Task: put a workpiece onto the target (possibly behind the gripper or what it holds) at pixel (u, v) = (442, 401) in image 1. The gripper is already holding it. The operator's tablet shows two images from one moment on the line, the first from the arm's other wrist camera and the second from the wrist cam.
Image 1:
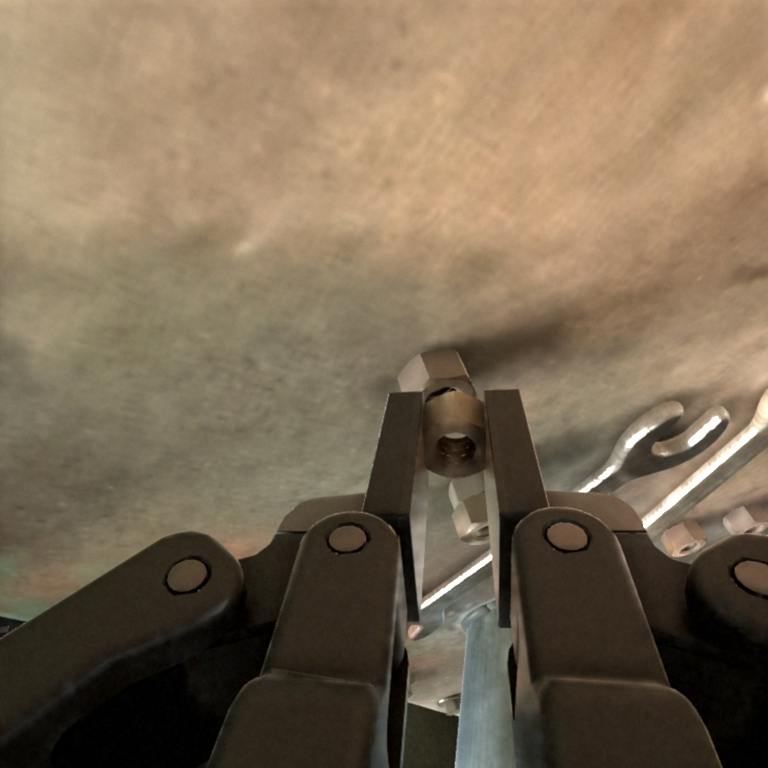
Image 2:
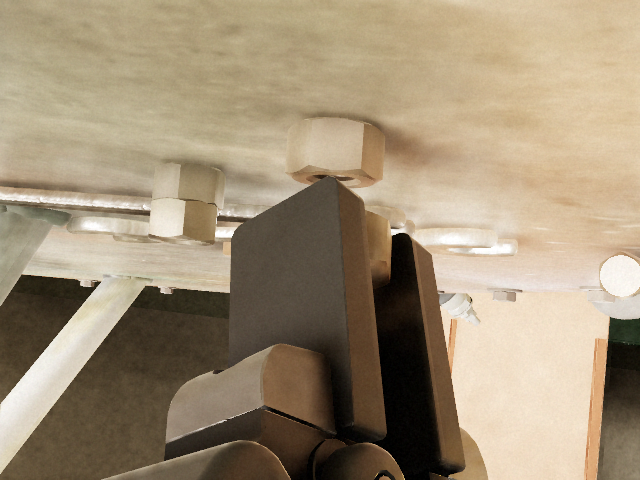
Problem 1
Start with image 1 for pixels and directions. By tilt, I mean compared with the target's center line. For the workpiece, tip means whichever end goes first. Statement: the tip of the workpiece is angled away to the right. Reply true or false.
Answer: true
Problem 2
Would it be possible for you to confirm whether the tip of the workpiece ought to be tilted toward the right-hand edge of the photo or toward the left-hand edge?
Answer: It ought to be tilted toward the left-hand edge.
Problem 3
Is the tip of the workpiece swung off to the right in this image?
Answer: Yes.
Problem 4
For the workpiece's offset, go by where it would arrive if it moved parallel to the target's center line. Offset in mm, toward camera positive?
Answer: 3 mm
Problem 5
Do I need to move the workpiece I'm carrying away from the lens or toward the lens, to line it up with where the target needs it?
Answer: I need to move it away from the lens.
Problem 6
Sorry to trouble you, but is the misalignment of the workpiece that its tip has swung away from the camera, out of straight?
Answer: Yes
